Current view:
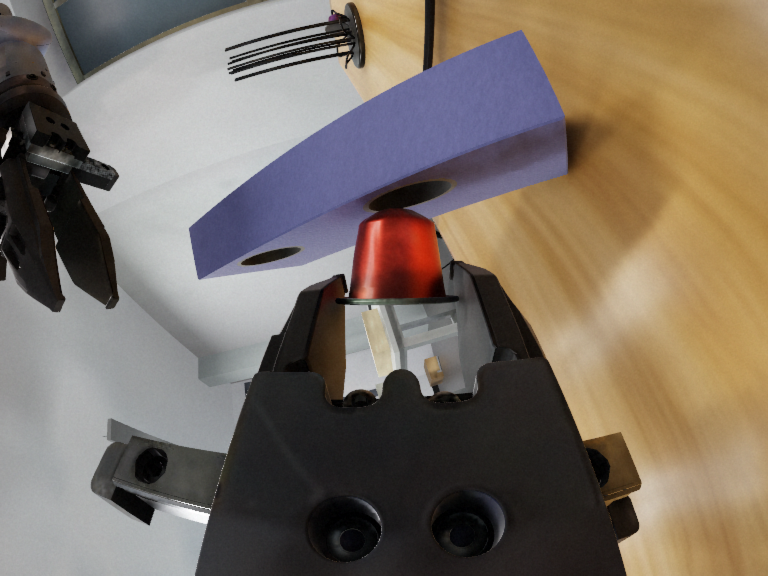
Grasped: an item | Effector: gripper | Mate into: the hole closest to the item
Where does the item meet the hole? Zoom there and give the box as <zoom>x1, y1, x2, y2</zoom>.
<zoom>250, 130, 490, 370</zoom>
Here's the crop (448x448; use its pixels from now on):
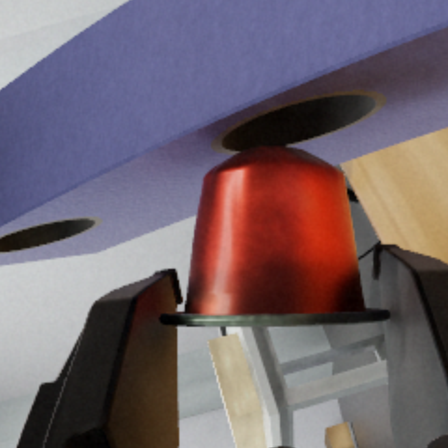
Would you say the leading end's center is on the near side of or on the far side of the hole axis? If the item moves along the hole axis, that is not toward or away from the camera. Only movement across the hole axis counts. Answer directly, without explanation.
near side
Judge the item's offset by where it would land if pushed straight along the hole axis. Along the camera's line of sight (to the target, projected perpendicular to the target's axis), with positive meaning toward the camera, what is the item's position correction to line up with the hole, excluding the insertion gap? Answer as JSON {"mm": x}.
{"mm": -5}
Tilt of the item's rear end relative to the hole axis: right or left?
left
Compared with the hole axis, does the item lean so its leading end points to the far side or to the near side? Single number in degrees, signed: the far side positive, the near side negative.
2.1
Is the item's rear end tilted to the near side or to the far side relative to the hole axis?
near side
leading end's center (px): (271, 153)
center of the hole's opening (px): (299, 124)
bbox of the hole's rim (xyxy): [221, 94, 376, 151]
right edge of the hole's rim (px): (376, 104)
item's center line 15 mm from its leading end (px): (273, 244)
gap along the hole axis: 5 mm
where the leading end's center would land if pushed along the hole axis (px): (264, 127)
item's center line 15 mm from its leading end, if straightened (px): (296, 241)
